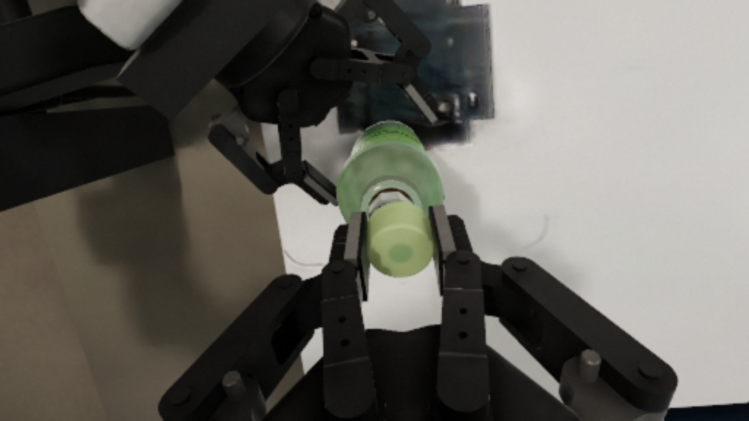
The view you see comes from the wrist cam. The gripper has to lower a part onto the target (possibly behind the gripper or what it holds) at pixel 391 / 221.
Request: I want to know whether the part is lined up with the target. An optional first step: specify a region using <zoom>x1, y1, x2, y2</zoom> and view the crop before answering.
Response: <zoom>320, 140, 470, 290</zoom>
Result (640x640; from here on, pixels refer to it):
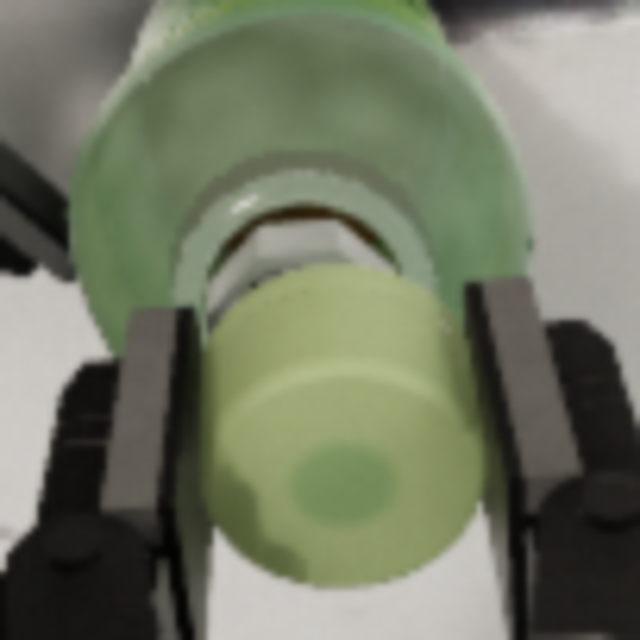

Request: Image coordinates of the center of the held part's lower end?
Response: [336, 380]

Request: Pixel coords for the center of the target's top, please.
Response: [306, 347]

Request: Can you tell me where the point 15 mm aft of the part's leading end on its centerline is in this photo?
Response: [342, 466]

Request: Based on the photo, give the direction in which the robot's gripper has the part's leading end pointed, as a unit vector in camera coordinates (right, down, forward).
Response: [0.01, -0.53, 0.85]

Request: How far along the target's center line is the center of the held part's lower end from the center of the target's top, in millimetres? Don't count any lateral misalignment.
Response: 13.8 mm

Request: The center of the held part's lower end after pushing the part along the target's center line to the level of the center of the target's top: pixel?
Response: [332, 341]

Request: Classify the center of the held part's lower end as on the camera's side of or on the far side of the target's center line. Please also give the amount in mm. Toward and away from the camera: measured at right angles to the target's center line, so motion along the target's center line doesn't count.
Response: Camera's side, 0.5 mm

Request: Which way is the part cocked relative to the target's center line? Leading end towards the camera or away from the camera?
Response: Towards
